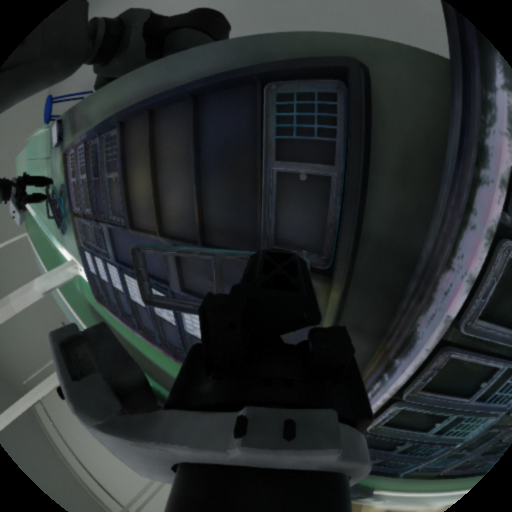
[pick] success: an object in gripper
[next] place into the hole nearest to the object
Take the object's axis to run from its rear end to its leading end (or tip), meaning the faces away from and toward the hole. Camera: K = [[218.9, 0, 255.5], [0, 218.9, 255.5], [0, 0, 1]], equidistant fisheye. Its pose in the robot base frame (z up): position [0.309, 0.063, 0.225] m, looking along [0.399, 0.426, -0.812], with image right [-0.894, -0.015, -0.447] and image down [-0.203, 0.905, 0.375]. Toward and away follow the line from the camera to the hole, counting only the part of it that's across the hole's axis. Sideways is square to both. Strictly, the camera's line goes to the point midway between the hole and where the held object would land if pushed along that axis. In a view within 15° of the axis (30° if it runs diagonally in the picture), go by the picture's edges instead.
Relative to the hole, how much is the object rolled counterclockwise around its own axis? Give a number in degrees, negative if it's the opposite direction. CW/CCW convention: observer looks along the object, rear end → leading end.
-0.7
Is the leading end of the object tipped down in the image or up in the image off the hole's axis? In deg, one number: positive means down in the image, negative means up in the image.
-13.3
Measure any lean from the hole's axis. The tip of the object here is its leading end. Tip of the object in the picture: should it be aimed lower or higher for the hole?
lower
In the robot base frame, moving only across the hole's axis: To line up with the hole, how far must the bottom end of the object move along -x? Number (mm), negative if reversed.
-13.2
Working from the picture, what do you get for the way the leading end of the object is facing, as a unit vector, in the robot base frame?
[0.32, 0.01, -0.95]
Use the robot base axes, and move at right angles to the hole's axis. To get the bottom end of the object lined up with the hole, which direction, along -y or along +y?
+y
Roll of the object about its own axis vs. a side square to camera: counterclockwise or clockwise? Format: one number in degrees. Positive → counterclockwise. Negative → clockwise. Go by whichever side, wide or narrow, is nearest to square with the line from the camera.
28.7
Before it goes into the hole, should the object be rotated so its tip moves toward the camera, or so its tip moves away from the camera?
It should be rotated so its tip moves toward the camera.
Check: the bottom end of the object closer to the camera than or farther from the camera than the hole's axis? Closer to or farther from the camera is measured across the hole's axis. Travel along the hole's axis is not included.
Closer
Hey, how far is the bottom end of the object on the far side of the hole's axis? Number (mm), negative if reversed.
-29.7
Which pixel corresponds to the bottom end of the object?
(213, 282)
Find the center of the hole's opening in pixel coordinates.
(228, 286)
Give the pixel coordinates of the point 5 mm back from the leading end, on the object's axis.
(211, 286)
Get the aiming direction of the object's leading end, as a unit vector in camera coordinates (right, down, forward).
[0.14, -0.42, 0.90]
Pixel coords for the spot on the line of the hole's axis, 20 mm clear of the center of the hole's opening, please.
(215, 297)
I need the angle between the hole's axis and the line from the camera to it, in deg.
46.4°
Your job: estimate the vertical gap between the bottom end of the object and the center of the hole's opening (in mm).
37.1 mm
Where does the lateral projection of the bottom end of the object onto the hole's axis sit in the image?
(203, 307)
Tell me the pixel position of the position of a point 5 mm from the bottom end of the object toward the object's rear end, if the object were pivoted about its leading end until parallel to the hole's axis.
(209, 285)
